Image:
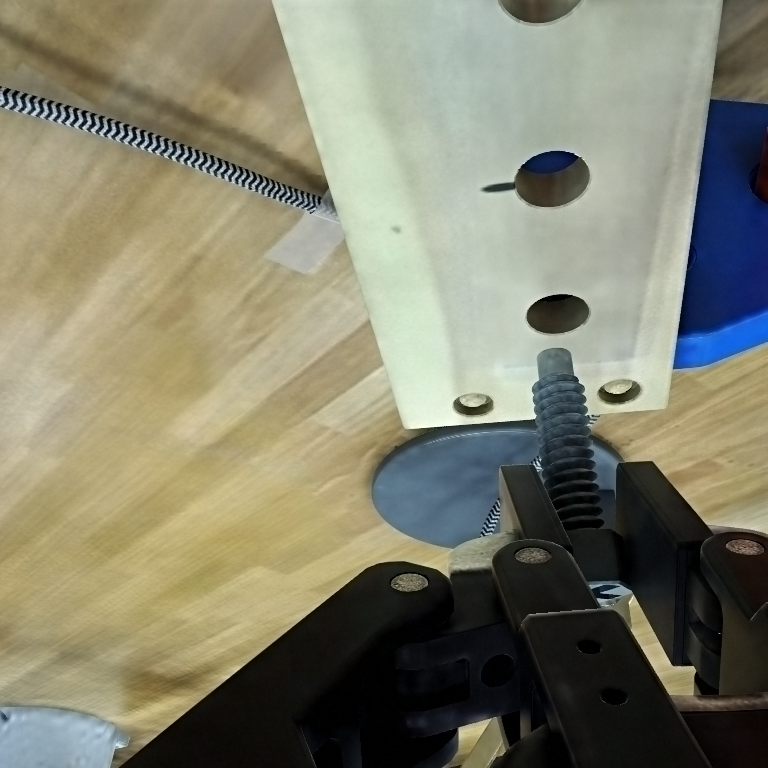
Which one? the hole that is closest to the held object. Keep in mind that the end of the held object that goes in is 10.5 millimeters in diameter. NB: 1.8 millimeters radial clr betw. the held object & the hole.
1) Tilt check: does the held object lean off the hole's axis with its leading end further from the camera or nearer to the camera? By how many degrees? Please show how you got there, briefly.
If it were straight, the held object would be seen about 53° from end-on
It's seen about 63° from end-on
Its tail end leans 63 - 53 = 10° further from the camera, so its leading end points nearer to the camera
Answer: nearer, 10 deg
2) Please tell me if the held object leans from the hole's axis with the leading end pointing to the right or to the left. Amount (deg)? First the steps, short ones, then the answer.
Leading end at [553, 354]
30 mm back along its center line: [570, 486]
If it were straight, that would be at [567, 476]
The difference has a component of 2.3 px to the right
At about 5.14 px/mm, that's 2.3 / 5.14 = 0.4 mm
Its tail end leans asin(0.4 / 30) = 1° that way, so its leading end points to the left
Answer: left, 1 deg
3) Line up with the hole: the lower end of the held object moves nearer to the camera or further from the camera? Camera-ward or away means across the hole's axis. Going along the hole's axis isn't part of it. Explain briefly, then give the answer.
Leading end at [553, 354], hole at [557, 315]
Gap along the axis ≈ 13.4 mm
Pushed straight in, it lands at [548, 307]
Its miss has a component of 9.4 px nearer to the camera
Scale that way ≈ 2.83 px/mm
Offset = 9.4 / 2.83 = 3.3 mm
Answer: further
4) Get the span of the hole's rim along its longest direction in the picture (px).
63 px
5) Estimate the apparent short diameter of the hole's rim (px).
39 px
